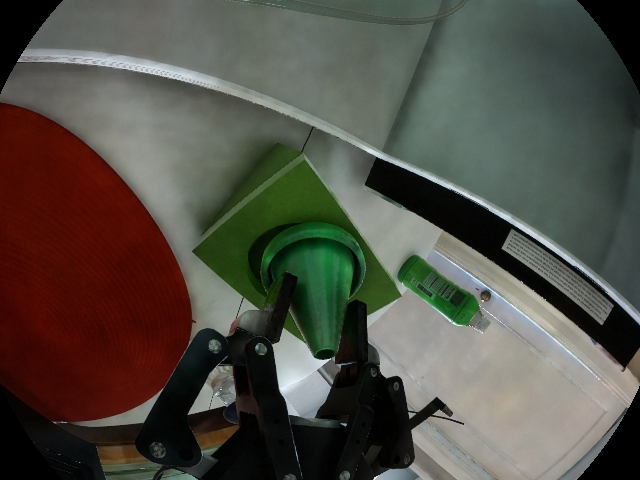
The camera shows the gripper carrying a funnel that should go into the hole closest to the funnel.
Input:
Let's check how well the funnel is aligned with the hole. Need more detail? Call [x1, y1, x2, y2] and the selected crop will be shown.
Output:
[170, 190, 430, 450]
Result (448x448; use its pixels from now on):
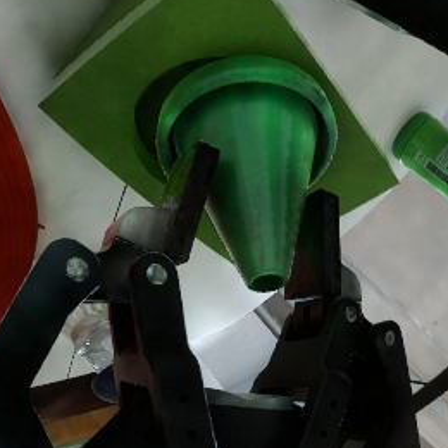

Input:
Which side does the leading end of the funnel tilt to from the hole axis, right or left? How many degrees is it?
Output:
0.3 degrees left

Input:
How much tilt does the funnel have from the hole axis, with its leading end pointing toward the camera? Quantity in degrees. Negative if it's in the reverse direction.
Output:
0.6

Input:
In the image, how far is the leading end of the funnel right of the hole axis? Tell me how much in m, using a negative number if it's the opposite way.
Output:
0.011

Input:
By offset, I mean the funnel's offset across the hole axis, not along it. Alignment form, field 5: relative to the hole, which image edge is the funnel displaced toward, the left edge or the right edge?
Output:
Right edge

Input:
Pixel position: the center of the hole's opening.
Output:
[218, 136]

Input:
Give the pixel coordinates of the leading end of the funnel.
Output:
[246, 133]

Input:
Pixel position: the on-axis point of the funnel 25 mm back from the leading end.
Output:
[252, 176]

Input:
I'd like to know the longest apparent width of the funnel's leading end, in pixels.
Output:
174

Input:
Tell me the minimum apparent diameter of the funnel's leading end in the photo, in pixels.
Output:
139

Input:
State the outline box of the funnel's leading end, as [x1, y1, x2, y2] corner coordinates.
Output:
[157, 54, 331, 194]

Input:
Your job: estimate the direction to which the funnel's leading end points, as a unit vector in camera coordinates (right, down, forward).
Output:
[-0.11, -0.51, 0.85]

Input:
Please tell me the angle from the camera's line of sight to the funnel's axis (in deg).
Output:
37.7

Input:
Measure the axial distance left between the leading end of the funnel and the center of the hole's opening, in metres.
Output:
0.001

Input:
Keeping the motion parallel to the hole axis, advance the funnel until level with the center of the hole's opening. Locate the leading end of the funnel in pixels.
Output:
[245, 132]

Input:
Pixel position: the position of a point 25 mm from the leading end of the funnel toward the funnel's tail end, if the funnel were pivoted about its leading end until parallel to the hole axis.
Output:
[251, 175]
